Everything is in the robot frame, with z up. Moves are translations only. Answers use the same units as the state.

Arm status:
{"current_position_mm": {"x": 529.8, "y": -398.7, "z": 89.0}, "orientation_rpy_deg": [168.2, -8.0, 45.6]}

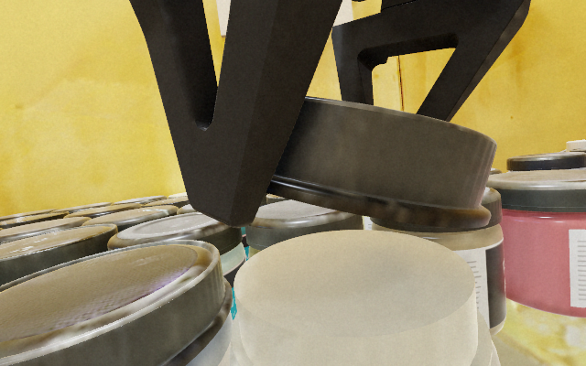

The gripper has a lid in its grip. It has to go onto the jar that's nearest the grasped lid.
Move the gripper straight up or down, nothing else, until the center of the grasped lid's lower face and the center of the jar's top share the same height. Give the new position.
{"x": 529.8, "y": -398.7, "z": 65.9}
